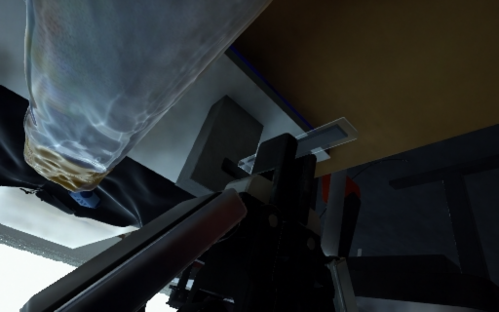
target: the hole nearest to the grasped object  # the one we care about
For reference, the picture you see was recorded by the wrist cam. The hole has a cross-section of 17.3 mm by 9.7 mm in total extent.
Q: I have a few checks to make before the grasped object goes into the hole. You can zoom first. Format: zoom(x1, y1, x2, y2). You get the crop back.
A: zoom(180, 130, 280, 230)
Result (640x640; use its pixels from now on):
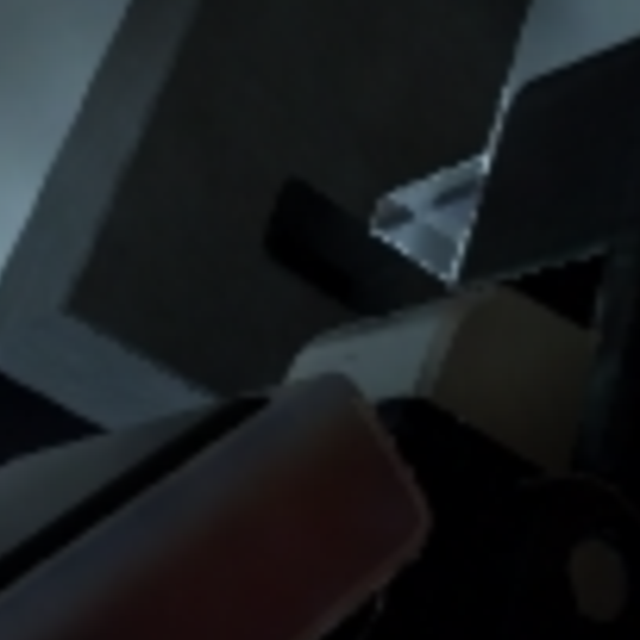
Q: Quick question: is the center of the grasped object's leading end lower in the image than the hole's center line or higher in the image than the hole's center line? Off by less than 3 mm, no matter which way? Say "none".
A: none
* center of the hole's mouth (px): [338, 253]
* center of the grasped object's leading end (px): [416, 244]
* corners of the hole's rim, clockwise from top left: [287, 170], [413, 256], [389, 335], [258, 250]
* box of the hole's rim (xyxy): [258, 170, 413, 335]
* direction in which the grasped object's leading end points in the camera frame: [-0.65, 0.27, 0.71]
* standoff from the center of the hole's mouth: 13.7 mm
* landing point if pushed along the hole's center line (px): [328, 277]
